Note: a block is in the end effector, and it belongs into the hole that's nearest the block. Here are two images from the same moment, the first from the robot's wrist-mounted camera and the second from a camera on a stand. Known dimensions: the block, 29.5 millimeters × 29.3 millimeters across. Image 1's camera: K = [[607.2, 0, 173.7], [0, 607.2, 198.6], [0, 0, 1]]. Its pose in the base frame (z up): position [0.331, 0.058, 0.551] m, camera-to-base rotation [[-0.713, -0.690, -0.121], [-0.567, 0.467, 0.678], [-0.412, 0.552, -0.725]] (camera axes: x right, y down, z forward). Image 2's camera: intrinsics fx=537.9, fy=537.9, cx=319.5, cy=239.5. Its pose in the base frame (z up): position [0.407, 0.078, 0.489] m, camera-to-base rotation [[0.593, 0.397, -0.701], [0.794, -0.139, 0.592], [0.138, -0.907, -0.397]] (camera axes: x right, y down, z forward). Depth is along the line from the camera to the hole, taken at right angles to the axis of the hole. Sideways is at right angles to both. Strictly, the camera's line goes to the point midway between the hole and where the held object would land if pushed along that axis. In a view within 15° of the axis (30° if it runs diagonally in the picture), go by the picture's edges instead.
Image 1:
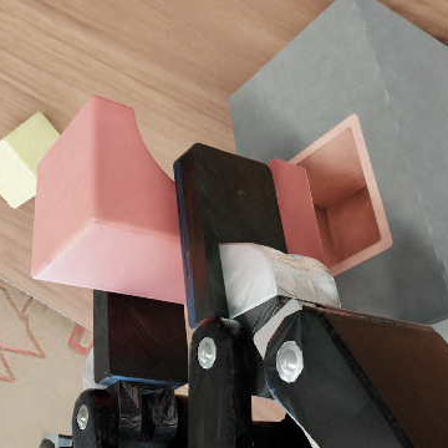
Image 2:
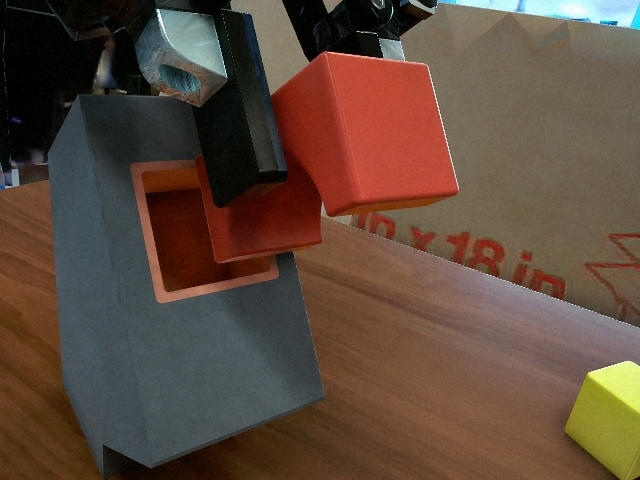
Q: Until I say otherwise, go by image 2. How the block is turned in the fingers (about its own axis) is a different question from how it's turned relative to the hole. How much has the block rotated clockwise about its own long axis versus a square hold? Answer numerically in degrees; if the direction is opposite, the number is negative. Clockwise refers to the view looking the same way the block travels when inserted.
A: 1
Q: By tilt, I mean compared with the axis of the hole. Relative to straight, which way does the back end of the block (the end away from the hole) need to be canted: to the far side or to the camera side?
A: Camera side
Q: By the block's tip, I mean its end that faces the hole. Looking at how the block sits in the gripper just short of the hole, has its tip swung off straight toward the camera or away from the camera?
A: Its tip has swung 2° toward the camera.
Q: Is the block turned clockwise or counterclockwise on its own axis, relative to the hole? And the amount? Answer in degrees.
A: Clockwise, 1°
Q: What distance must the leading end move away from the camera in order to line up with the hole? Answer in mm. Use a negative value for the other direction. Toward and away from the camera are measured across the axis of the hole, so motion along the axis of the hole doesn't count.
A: -13
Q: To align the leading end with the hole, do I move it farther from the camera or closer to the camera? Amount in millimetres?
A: Closer, 13 mm
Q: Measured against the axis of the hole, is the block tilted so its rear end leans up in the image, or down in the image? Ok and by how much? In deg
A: Up, 1°
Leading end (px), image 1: (276, 243)
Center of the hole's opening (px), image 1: (315, 210)
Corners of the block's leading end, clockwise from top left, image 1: (234, 217), (306, 166), (330, 275), (248, 316)
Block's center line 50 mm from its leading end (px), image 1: (102, 198)
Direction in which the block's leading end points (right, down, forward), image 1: [0.83, 0.23, 0.51]
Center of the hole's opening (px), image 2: (209, 224)
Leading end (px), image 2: (251, 206)
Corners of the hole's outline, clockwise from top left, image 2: (140, 171), (248, 164), (271, 271), (164, 292)
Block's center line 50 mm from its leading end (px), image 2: (365, 144)
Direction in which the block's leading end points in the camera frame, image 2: [-0.58, 0.21, 0.79]
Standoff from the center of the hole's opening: 1 mm
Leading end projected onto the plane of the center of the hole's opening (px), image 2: (248, 207)
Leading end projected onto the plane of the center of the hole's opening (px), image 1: (281, 244)
